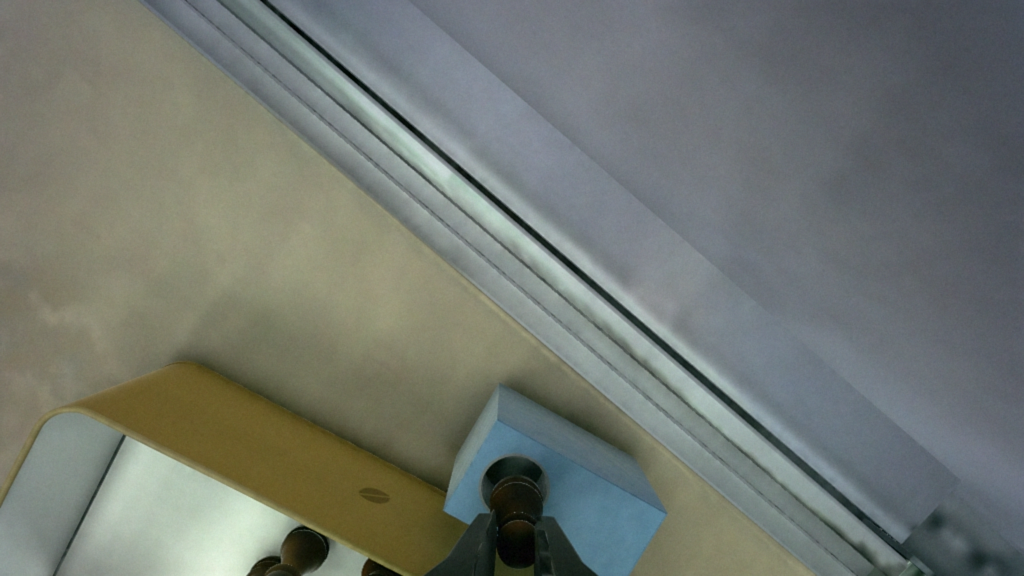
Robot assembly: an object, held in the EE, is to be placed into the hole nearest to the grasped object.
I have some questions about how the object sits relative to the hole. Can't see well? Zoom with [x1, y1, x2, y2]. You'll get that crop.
[420, 396, 600, 576]
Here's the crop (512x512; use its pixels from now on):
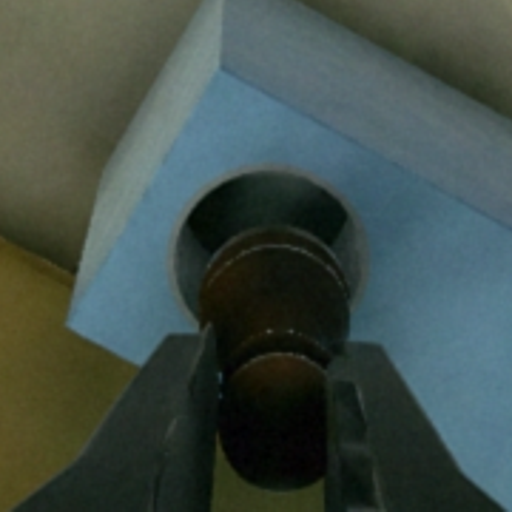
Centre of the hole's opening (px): (268, 261)
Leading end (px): (273, 290)
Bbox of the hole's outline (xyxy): [174, 171, 361, 351]
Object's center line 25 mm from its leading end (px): (281, 430)
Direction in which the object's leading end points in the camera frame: [-0.02, -0.09, 1.00]
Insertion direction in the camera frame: [-0.01, -0.09, 1.00]
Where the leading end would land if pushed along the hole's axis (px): (273, 282)
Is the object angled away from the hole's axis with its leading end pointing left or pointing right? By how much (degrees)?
Left, 1 degree
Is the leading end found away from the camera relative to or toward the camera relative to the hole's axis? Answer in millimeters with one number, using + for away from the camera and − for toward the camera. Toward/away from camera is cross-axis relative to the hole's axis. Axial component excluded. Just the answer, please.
2.4
